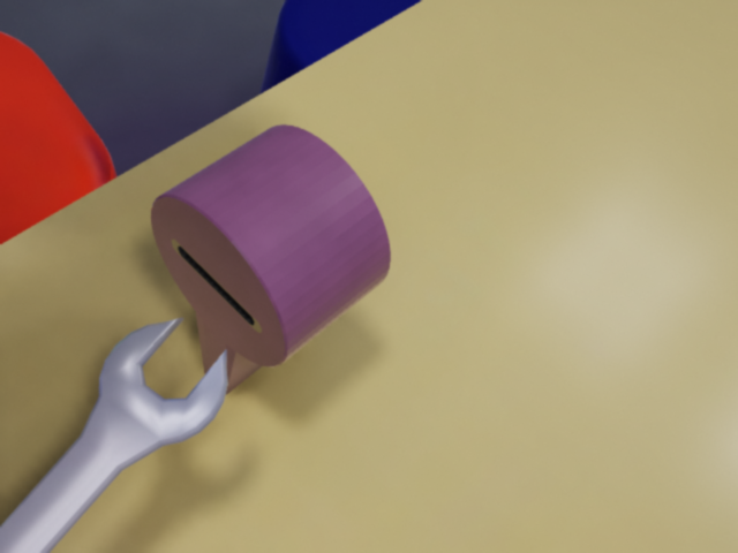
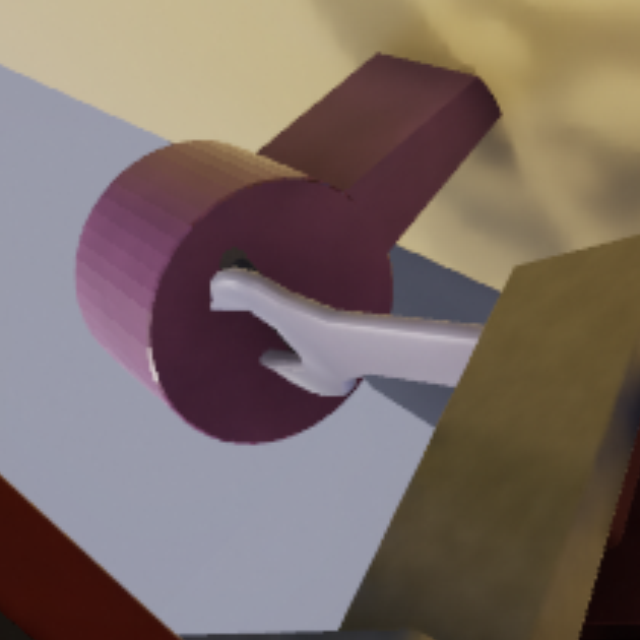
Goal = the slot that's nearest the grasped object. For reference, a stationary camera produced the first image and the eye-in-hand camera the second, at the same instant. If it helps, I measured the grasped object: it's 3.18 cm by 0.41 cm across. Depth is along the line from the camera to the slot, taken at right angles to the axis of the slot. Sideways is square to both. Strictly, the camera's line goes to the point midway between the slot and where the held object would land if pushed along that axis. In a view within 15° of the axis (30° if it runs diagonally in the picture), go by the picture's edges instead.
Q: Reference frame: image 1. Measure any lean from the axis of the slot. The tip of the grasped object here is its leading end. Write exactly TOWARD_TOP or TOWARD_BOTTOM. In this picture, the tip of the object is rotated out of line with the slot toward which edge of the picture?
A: TOWARD_TOP
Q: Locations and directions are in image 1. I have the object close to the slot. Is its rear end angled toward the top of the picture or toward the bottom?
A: Bottom
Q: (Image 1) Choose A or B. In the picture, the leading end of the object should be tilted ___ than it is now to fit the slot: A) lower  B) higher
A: A
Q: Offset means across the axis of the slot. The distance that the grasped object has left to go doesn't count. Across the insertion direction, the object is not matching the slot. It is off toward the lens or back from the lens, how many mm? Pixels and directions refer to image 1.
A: Toward the lens, 15.0 mm.
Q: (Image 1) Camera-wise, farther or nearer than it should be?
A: Nearer
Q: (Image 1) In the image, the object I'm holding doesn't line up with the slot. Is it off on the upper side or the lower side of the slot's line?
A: lower
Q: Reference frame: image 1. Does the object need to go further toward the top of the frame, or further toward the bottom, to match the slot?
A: Further toward the top
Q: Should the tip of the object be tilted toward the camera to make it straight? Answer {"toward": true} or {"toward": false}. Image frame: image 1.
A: {"toward": false}
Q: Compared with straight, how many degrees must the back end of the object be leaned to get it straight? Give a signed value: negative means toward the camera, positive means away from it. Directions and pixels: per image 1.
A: -8°
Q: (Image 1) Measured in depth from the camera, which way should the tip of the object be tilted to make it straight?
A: Away from the camera
